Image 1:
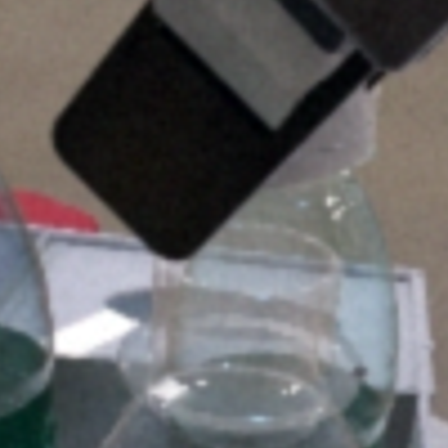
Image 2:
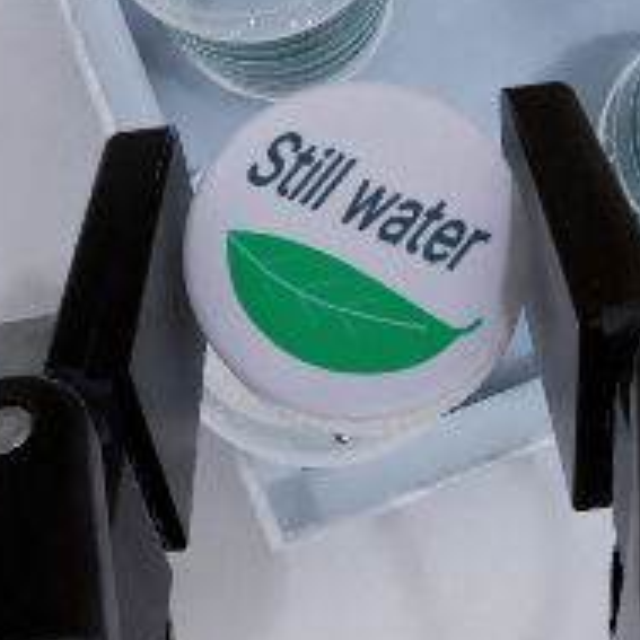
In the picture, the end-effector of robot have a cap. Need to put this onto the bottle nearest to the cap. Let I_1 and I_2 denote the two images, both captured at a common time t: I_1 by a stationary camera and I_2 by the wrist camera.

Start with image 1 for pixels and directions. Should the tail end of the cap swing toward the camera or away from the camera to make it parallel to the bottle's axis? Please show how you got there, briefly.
If it were straight, the cap would be seen about 72° from end-on
It's seen about 76° from end-on
Its tail end leans 76 - 72 = 4° away from the camera, so its leading end points toward the camera
=> Toward
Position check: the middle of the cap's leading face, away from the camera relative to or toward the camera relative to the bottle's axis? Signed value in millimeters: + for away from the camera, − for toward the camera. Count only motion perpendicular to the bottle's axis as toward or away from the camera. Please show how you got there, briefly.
Leading end at (252, 158), bottle at (249, 255)
Gap along the axis ≈ 10.2 mm
Pushed straight on, it lands at (247, 228)
Its miss has a component of 26.7 px away from the camera
Scale that way ≈ 2.78 px/mm
Offset = 26.7 / 2.78 = 9.6 mm
=> 9.6
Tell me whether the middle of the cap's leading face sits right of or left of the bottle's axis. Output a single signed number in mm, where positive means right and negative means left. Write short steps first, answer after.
Leading end at (252, 158), bottle at (249, 255)
Gap along the axis ≈ 10.2 mm
Pushed straight on, it lands at (247, 228)
Its miss has a component of 4.0 px left
Scale that way ≈ 7.26 px/mm
Offset = 4.0 / 7.26 = 0.6 mm
=> -0.6
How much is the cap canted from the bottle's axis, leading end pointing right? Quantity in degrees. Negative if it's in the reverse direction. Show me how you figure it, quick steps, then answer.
Leading end at (252, 158)
10 mm back along its center line: (241, 83)
If it were straight, that would be at (257, 84)
The difference has a component of 16.0 px left
At about 7.61 px/mm, that's 16.0 / 7.61 = 2.1 mm
Its tail end leans asin(2.1 / 10) = 12° that way, so its leading end points right
=> 12
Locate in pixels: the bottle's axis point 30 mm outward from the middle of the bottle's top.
(266, 20)
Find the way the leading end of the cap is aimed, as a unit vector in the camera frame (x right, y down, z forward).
[0.11, 0.88, 0.47]
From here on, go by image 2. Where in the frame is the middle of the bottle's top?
(289, 316)
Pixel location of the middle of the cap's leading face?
(362, 276)
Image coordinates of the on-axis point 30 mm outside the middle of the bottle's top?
(261, 336)
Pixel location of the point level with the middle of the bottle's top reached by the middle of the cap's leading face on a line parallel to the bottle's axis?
(363, 275)
